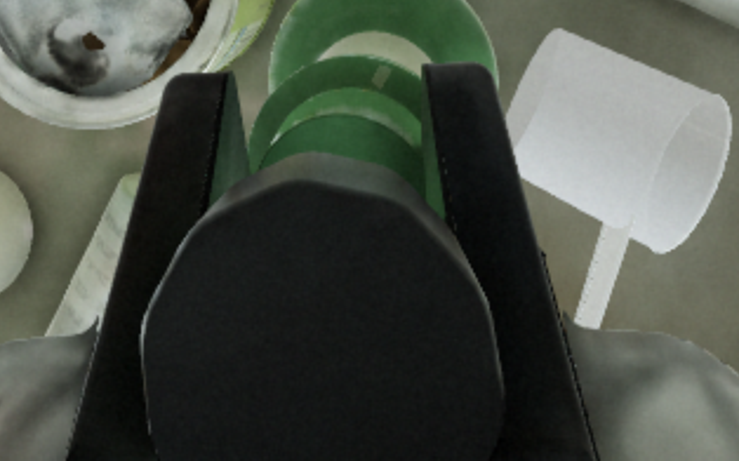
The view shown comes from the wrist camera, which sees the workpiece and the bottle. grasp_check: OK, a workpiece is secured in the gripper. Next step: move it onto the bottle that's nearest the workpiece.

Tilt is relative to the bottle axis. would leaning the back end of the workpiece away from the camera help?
yes
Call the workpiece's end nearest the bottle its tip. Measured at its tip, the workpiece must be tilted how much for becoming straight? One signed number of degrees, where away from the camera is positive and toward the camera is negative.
-7°
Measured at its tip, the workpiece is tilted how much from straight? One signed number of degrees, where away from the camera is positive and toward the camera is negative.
+7°
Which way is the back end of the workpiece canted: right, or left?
It's canted right.
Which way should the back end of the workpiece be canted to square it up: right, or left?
It should be canted left.
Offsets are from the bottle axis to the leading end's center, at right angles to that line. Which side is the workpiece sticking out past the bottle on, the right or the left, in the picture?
right
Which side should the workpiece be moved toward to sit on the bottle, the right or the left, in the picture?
left
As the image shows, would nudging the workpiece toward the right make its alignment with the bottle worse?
Yes
